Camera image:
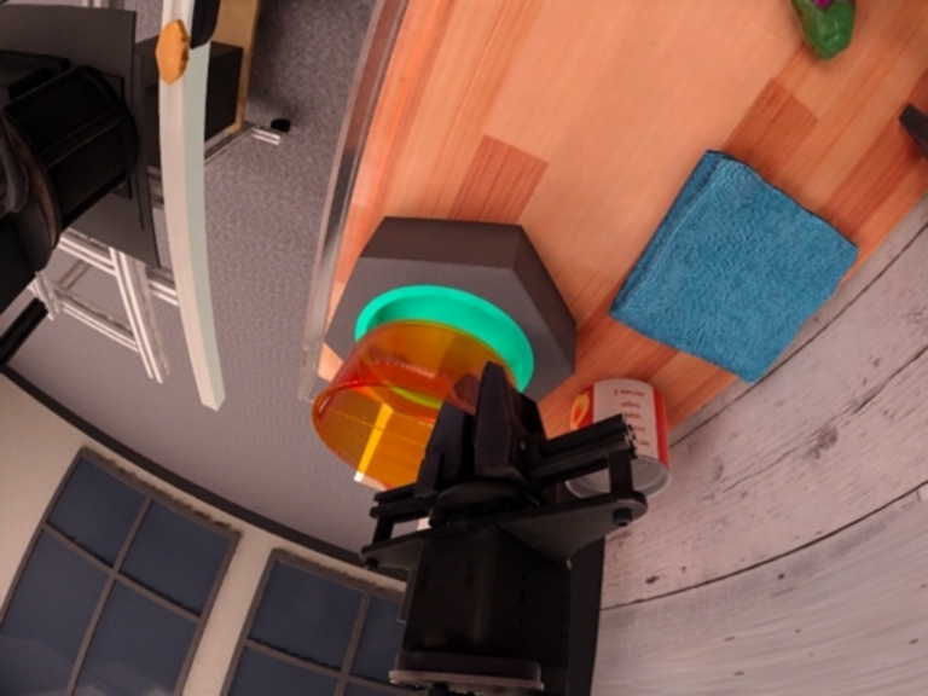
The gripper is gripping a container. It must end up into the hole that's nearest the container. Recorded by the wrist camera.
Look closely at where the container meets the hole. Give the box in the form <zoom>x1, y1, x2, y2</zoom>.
<zoom>310, 150, 680, 520</zoom>
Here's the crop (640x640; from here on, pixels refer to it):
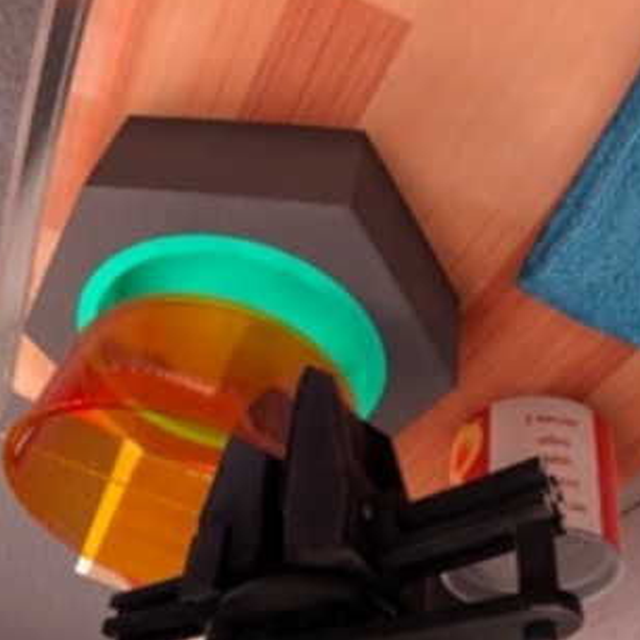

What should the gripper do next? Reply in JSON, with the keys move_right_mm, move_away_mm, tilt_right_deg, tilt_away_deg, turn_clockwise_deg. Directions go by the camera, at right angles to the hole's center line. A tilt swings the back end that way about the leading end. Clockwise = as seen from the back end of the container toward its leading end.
{"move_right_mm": 0.3, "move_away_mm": 12.2, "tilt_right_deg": 1, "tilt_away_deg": 0, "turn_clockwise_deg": 0}

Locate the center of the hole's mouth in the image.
[226, 359]

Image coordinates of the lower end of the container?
[214, 396]

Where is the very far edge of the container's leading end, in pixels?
[191, 468]

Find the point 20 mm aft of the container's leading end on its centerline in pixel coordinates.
[194, 456]

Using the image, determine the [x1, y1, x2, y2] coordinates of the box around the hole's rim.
[94, 251, 366, 443]

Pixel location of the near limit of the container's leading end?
[244, 299]

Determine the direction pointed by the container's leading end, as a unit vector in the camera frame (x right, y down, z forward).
[0.21, -0.71, 0.68]

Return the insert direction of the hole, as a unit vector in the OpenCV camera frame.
[0.20, -0.72, 0.67]

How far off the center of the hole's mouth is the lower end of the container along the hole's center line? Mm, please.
23.8 mm

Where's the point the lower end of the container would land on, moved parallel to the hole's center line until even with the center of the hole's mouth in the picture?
[234, 332]
